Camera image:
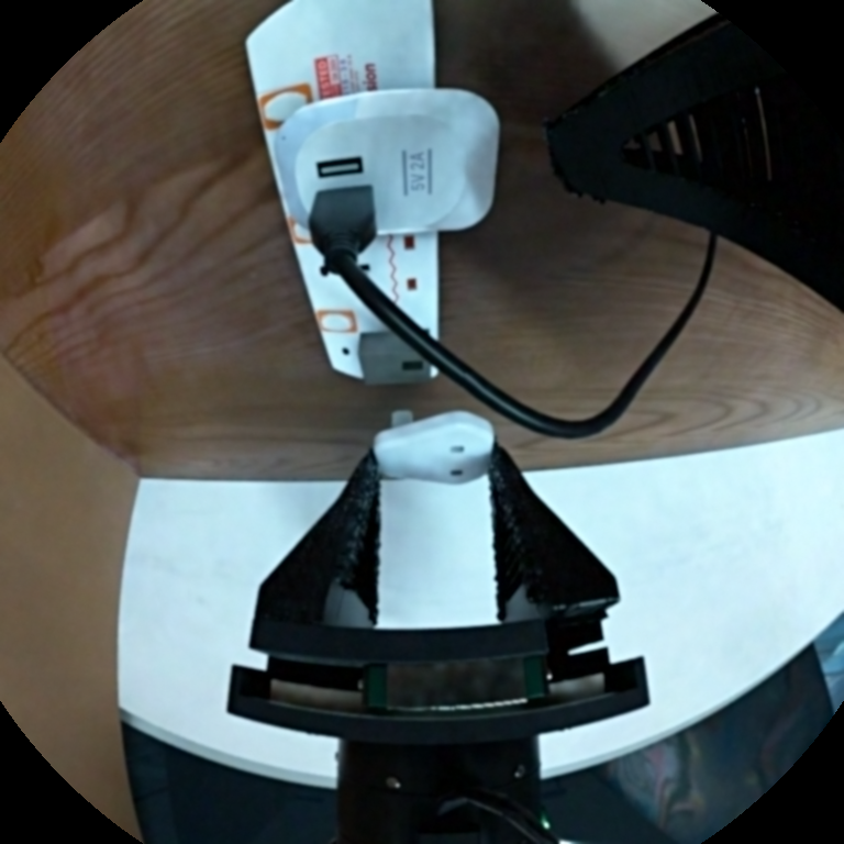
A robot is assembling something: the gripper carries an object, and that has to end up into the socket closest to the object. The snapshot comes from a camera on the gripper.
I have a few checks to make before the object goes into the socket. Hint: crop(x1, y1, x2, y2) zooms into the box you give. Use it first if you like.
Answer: crop(310, 320, 480, 490)
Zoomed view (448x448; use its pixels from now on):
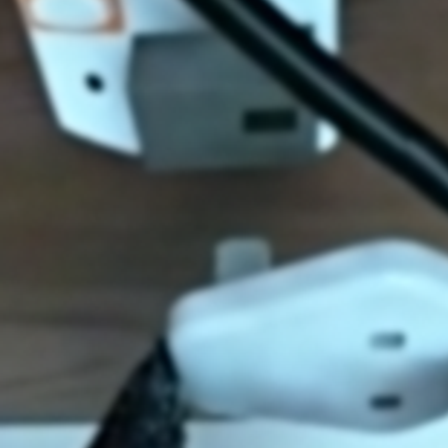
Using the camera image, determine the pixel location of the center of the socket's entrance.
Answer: (269, 120)
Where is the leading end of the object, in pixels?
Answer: (244, 243)
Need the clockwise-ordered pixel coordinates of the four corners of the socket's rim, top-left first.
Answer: (240, 110), (297, 107), (298, 131), (243, 133)
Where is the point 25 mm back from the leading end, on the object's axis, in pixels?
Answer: (238, 376)
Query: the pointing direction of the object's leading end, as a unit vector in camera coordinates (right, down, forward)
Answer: [0.00, -0.82, 0.58]
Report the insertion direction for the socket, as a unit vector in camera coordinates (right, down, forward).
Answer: [-0.03, -0.84, 0.54]
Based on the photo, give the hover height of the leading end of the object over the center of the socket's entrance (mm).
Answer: 33.8 mm
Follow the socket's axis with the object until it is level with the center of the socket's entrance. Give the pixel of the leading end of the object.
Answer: (244, 93)
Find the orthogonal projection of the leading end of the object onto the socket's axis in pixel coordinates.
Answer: (273, 267)
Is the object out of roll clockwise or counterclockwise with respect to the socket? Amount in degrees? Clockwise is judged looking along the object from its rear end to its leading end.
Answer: Counterclockwise, 3°
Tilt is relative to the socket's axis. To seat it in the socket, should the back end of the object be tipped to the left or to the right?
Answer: right
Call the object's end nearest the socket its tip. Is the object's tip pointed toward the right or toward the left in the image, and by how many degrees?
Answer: Toward the right, 2°
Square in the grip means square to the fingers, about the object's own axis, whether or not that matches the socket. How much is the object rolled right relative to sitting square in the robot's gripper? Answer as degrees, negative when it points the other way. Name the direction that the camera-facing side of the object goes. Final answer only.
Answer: -2
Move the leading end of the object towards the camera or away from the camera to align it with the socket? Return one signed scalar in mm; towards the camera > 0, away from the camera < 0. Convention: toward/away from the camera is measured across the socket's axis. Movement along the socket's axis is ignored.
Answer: -7.7
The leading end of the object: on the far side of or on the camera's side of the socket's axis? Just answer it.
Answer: Camera's side
